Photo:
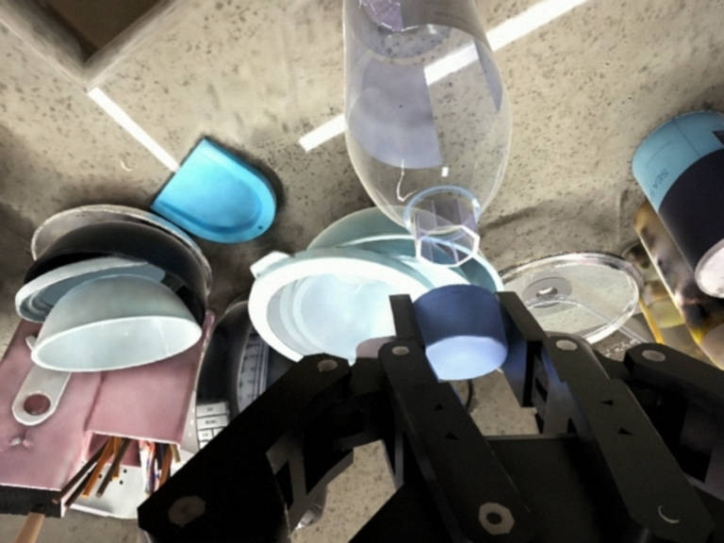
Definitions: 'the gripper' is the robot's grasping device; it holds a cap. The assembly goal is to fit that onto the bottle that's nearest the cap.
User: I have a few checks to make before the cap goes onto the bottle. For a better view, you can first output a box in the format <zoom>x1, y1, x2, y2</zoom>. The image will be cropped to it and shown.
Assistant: <zoom>300, 220, 500, 420</zoom>
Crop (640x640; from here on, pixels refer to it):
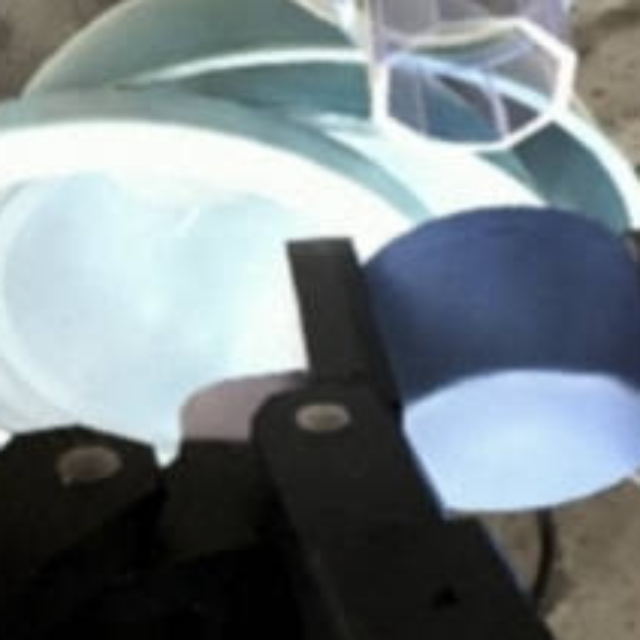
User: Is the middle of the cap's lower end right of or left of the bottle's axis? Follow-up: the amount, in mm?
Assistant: left, 1.7 mm
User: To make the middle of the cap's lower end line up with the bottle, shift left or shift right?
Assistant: right
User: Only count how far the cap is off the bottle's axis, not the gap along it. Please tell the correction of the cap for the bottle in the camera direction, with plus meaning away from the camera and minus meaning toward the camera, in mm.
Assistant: +1.6 mm
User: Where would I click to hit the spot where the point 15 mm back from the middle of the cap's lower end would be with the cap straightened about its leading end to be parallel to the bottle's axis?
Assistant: (511, 413)
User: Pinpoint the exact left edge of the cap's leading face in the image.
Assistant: (349, 311)
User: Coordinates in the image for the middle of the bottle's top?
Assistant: (472, 88)
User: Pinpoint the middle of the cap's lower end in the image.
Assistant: (491, 290)
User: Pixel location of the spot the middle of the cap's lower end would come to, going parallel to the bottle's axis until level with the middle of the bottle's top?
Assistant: (456, 81)
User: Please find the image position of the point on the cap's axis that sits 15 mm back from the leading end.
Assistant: (511, 414)
